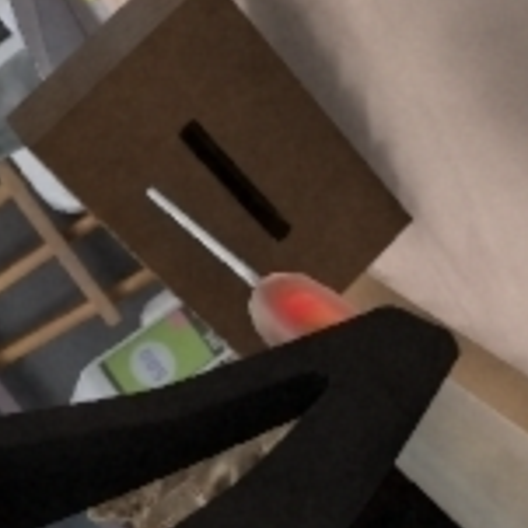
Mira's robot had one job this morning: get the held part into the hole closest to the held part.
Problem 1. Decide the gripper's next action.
Roll the held part 6° clockwise, as seen from its tail end. Move the held part 9.3 mm right and 9.0 mm up in the image. Then guide it straight in.
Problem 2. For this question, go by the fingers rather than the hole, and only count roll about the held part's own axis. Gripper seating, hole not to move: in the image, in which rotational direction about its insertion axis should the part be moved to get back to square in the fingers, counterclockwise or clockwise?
Clockwise
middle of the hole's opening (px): (237, 183)
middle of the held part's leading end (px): (197, 229)
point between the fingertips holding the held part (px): (459, 388)
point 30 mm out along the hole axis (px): (296, 222)
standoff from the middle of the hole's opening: 0.8 mm
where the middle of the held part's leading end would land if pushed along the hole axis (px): (196, 228)
